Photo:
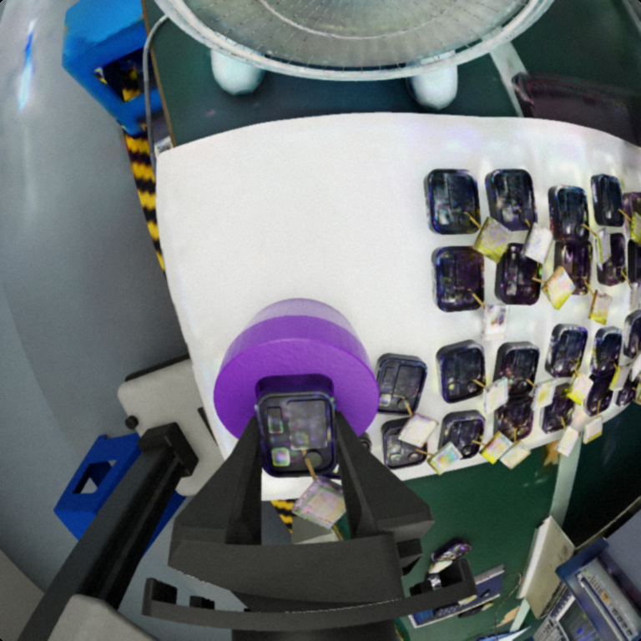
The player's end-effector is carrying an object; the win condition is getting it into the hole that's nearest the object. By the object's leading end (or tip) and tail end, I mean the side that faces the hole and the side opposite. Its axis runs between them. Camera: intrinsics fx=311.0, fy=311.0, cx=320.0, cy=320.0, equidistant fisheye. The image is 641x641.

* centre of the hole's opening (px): (296, 409)
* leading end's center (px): (297, 427)
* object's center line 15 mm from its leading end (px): (297, 439)
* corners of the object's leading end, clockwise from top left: (255, 385), (332, 381), (335, 463), (265, 467)
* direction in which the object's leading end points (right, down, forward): [-0.07, -0.06, 1.00]
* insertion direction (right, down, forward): [-0.06, -0.49, 0.87]
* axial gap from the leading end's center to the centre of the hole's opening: 13.5 mm
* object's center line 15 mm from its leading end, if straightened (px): (297, 449)
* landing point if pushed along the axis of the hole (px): (297, 409)
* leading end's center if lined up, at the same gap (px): (296, 427)

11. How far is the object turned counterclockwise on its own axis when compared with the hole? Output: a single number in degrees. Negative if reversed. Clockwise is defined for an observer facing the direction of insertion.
-1

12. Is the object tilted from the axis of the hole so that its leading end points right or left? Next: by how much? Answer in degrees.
0 degrees

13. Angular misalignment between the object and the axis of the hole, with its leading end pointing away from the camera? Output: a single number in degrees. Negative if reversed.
26

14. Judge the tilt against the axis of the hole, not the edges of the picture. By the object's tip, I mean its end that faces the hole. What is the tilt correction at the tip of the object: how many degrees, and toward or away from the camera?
26° toward the camera
